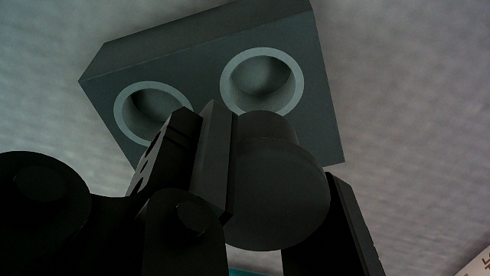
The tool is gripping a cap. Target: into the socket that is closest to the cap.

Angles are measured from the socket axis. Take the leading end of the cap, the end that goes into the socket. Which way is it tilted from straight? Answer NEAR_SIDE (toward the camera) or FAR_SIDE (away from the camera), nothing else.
FAR_SIDE
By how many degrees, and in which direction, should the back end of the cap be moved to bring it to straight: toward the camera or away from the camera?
4.9°, away from the camera
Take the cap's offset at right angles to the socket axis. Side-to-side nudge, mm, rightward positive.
2.0 mm
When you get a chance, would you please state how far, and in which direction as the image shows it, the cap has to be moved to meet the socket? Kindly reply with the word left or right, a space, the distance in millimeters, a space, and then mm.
right 2.0 mm
